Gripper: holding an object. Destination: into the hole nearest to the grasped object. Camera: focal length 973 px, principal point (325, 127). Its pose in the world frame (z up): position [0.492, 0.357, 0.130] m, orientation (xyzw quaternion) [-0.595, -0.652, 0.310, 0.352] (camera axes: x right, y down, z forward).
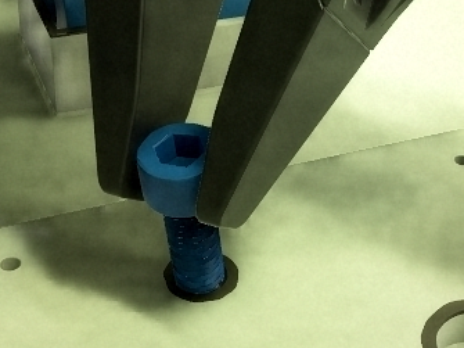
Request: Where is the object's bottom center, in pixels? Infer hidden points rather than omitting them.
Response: (199, 276)
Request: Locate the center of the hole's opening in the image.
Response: (201, 274)
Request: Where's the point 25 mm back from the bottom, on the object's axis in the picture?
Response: (182, 165)
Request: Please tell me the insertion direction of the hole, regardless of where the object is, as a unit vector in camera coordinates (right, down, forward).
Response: [-0.09, 0.82, 0.56]
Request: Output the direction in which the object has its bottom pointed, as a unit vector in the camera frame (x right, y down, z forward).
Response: [0.02, 0.76, 0.64]
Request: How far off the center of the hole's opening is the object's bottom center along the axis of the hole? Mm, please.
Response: 2.0 mm
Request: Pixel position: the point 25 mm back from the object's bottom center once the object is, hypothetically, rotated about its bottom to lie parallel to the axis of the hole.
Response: (202, 155)
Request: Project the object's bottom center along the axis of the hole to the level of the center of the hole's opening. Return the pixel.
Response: (199, 285)
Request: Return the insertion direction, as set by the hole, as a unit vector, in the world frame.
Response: [0.00, 0.00, -1.00]
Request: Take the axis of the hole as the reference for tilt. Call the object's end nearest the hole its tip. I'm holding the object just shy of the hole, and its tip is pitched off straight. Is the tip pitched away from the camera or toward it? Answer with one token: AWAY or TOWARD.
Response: AWAY
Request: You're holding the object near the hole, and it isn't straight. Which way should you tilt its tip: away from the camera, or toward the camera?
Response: toward
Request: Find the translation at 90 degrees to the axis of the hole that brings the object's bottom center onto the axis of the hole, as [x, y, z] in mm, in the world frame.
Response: [-2.6, -0.1, 0.0]
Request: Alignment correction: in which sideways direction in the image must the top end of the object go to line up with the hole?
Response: Right
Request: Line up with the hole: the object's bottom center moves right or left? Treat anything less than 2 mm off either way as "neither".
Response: neither
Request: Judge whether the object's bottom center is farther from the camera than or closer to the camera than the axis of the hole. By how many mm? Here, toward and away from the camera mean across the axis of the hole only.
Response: Closer, 2.6 mm
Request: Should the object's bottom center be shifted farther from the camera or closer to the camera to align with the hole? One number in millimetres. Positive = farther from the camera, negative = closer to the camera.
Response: +2.6
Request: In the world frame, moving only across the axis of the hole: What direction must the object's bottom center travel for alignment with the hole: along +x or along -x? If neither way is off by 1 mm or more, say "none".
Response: -x
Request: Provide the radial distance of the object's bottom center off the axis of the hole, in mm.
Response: 2.6 mm
